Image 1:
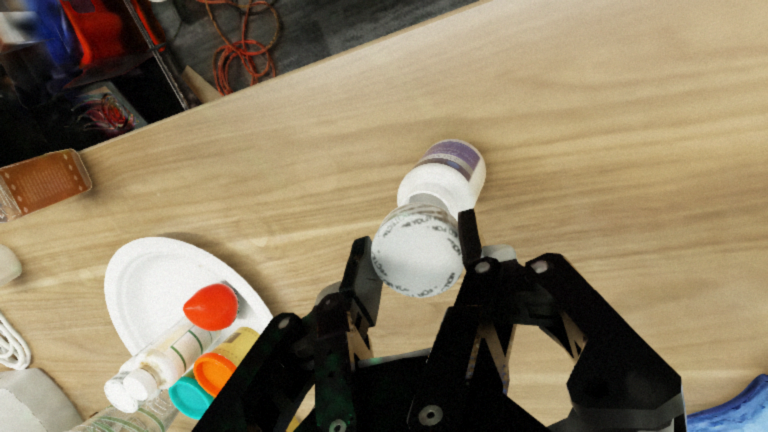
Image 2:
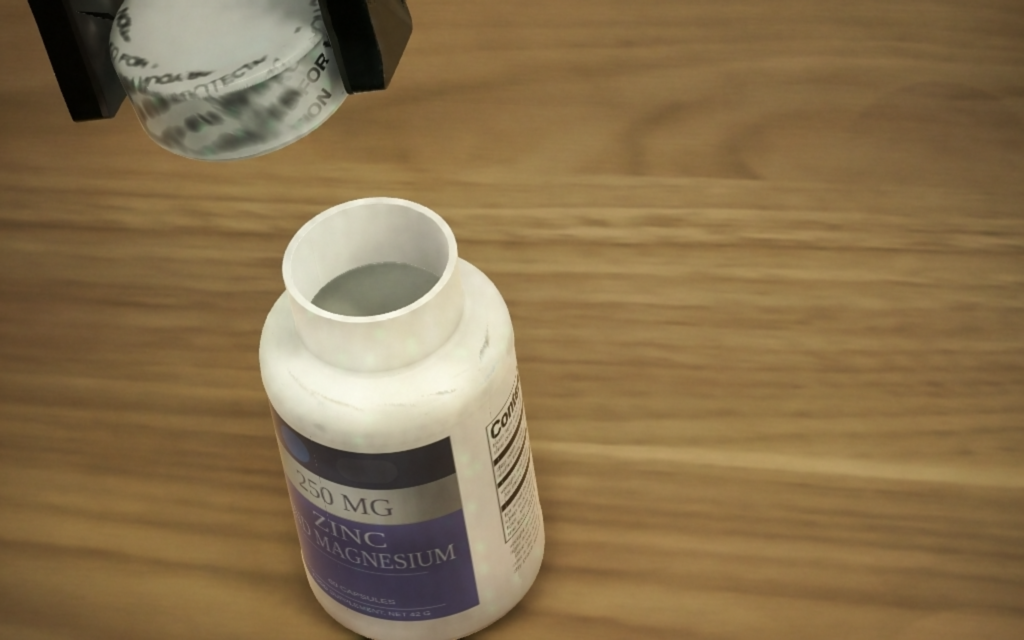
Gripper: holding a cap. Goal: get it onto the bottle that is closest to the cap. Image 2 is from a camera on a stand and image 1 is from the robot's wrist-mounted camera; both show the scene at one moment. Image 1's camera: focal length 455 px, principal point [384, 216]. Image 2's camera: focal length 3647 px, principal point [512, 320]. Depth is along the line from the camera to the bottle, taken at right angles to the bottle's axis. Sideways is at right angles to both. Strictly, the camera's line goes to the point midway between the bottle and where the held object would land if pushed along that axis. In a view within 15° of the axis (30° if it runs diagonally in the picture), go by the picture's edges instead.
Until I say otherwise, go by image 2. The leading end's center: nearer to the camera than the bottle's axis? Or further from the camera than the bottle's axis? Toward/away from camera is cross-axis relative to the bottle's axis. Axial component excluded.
Nearer

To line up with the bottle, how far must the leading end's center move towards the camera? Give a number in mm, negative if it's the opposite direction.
-2.0

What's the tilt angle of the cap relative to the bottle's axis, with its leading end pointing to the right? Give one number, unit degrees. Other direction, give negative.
8

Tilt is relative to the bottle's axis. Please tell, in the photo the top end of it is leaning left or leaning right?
left

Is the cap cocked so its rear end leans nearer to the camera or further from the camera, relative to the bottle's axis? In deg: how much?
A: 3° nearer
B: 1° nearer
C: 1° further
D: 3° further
D

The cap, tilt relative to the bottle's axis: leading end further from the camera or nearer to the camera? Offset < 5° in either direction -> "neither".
neither
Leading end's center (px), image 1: [421, 241]
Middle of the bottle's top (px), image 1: [425, 216]
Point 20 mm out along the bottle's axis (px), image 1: [415, 232]
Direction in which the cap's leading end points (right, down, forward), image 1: [0.18, -0.37, 0.91]
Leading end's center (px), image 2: [252, 85]
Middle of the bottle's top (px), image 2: [369, 258]
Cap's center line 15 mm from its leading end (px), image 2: [224, 18]
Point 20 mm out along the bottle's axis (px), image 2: [353, 177]
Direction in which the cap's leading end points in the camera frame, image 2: [0.26, 0.69, 0.68]
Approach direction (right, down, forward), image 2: [0.11, 0.69, 0.72]
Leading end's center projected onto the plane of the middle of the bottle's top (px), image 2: [294, 281]
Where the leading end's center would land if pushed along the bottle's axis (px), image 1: [443, 202]
